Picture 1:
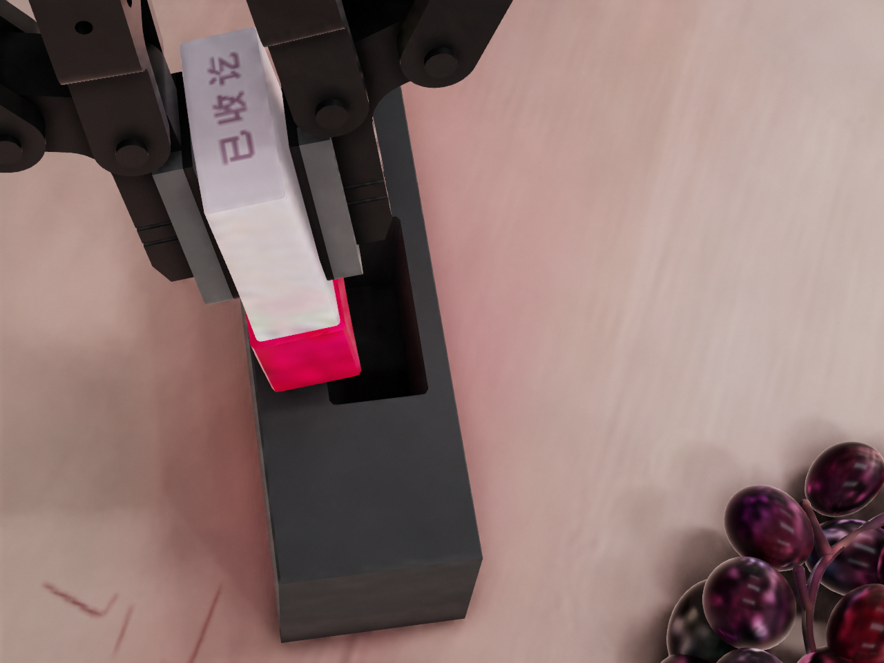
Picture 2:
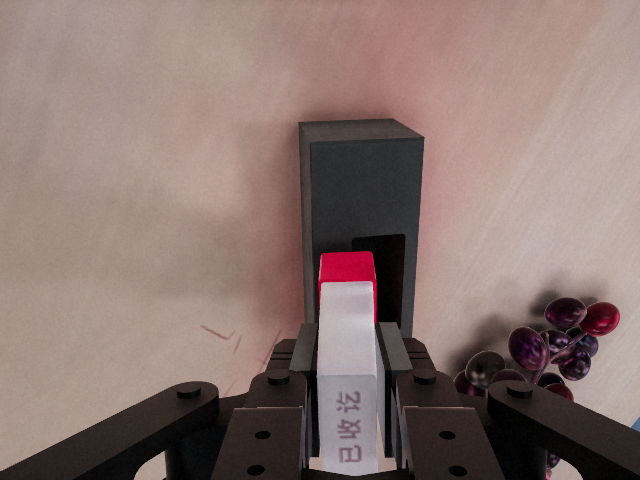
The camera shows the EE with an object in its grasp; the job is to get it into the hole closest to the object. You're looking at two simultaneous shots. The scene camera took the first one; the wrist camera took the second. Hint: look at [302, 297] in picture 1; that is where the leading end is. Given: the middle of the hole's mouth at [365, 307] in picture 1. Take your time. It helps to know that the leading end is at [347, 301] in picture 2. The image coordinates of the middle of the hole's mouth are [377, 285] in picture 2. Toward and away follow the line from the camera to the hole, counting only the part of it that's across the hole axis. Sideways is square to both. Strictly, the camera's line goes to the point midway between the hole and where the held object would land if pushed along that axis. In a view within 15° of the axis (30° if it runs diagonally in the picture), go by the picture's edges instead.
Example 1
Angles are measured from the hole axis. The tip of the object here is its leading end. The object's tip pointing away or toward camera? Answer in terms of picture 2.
away

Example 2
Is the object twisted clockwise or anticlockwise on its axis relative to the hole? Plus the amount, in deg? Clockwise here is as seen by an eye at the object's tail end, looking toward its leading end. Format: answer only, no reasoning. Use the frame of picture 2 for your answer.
1 degree anticlockwise

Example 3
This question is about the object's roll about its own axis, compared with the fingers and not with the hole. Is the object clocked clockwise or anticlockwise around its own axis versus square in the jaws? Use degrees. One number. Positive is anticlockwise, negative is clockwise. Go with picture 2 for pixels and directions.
1

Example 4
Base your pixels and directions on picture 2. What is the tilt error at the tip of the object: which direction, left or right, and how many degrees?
Right, 9°

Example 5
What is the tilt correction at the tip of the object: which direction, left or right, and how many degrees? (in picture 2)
Left, 9°

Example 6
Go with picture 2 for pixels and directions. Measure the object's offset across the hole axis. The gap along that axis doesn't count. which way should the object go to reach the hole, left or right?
right
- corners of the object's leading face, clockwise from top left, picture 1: [246, 222], [332, 204], [362, 375], [272, 394]
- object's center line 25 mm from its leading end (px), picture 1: [278, 236]
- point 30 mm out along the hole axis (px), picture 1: [370, 235]
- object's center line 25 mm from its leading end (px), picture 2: [348, 340]
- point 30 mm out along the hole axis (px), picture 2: [399, 329]
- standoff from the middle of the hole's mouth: 9 mm
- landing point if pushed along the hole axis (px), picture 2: [343, 289]
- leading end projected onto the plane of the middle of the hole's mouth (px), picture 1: [302, 317]
